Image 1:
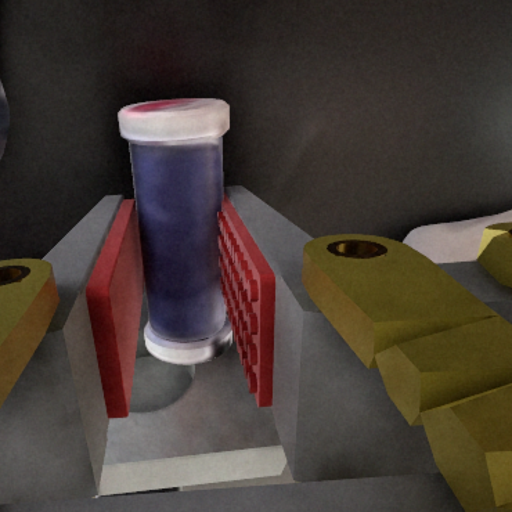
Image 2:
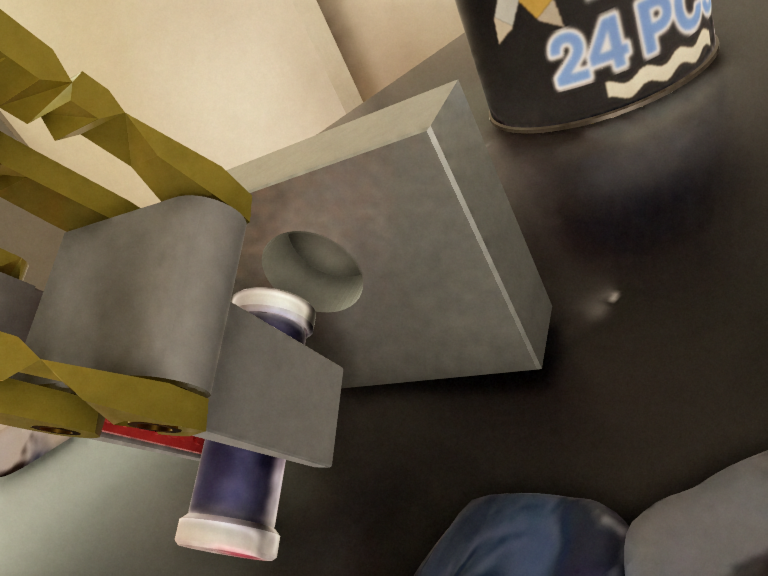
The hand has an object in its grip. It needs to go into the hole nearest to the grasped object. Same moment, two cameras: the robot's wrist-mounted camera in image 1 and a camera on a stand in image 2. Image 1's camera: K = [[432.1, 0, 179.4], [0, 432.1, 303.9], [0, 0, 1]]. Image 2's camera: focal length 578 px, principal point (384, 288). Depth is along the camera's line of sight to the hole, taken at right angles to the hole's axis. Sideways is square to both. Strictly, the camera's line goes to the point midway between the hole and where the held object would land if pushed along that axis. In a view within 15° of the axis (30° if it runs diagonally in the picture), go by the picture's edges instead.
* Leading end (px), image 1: (189, 341)
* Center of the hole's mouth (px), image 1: (143, 368)
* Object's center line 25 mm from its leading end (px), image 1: (183, 256)
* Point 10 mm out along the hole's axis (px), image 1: (139, 349)
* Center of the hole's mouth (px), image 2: (311, 273)
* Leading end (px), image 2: (273, 306)
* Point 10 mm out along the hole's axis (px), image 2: (294, 300)
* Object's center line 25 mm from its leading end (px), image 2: (248, 399)
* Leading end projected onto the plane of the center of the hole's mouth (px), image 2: (281, 295)
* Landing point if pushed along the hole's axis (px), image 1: (189, 350)
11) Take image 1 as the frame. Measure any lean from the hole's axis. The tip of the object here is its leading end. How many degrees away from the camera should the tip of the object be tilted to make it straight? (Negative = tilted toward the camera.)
21°
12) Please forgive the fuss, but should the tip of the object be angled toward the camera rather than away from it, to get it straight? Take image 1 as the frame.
No
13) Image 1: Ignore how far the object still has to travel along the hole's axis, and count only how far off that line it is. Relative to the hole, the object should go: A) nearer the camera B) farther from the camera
A
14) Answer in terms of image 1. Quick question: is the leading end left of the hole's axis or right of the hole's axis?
Right
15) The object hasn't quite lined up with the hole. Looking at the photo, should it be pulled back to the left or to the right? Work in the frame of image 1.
It should be pulled back to the left.
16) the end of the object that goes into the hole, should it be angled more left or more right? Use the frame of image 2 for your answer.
right
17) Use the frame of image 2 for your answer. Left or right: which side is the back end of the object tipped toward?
Right
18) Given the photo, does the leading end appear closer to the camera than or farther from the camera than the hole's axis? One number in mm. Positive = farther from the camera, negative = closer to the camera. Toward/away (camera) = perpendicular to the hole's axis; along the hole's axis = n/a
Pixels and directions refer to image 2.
13
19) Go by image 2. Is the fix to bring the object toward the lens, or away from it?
Toward the lens, 13 mm.
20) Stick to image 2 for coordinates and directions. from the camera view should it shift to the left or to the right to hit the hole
to the right
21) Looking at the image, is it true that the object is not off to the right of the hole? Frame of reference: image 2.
Yes
